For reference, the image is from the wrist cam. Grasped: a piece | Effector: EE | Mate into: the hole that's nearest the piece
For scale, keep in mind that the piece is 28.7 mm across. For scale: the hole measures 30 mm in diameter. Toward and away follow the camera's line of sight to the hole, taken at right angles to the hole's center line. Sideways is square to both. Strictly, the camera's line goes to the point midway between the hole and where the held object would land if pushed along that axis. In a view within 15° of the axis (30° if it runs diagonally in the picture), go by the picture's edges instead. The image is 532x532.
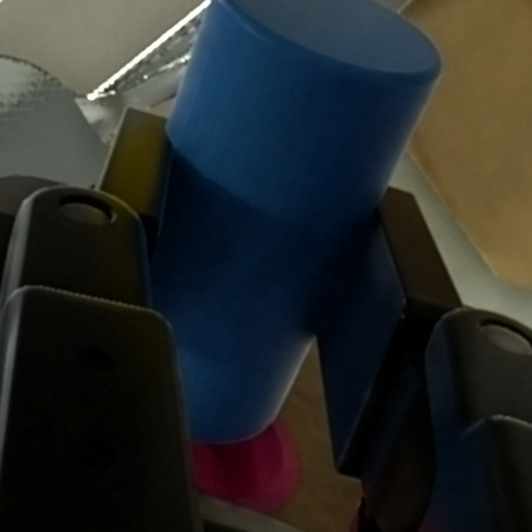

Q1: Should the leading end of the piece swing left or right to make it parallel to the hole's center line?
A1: left
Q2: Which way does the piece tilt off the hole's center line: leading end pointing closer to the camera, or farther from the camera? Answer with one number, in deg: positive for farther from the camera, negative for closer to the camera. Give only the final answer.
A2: 9
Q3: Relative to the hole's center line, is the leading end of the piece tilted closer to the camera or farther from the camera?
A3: farther
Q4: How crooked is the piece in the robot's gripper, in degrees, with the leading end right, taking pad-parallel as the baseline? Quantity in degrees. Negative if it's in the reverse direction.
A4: -1
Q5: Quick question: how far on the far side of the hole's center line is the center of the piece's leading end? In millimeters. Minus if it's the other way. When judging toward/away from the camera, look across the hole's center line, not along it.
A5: -2.5
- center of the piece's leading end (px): (185, 370)
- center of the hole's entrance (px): (197, 413)
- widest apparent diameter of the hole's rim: 207 px
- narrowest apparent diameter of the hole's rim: 111 px
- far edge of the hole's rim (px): (226, 371)
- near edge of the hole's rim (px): (162, 463)
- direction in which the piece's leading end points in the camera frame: [-0.29, 0.84, 0.46]
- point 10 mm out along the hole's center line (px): (233, 365)
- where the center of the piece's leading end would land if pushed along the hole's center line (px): (164, 398)
